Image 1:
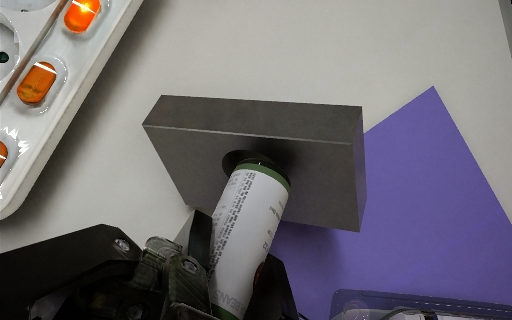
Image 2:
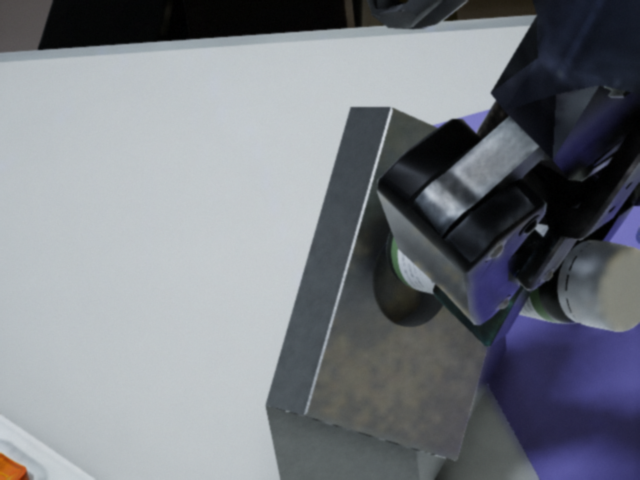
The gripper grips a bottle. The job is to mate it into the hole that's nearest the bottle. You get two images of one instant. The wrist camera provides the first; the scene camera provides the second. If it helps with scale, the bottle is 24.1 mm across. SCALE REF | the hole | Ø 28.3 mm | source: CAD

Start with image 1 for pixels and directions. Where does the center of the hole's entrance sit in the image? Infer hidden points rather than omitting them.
(253, 172)
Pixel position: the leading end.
(265, 173)
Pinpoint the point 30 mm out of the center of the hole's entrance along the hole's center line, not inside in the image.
(228, 232)
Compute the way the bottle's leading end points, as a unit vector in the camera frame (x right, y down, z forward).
[0.35, -0.79, 0.51]
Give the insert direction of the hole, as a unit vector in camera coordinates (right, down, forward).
[0.31, -0.74, 0.59]
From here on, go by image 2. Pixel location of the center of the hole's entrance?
(412, 277)
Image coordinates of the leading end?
(414, 245)
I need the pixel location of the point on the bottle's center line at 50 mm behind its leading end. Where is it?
(542, 272)
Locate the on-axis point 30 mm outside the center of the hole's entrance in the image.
(481, 286)
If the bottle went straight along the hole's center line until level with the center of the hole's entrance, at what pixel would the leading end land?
(404, 244)
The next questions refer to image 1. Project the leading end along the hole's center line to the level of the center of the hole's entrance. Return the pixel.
(268, 165)
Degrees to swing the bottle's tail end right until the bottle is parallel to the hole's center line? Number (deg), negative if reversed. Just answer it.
1
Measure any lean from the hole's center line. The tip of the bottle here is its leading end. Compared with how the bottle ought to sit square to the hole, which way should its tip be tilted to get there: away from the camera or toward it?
Away from the camera
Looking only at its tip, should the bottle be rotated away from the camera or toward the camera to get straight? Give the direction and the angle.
Away from the camera, 5°
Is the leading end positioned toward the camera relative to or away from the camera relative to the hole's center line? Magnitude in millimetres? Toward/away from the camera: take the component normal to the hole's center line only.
toward, 8.8 mm
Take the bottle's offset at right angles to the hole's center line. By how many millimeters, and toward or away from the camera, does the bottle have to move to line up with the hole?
8.8 mm away from the camera.
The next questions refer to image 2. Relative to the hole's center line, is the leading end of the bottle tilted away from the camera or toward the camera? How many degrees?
toward, 4°
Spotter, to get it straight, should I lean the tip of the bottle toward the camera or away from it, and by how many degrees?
Away from the camera, 4°
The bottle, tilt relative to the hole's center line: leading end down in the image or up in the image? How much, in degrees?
up, 4°
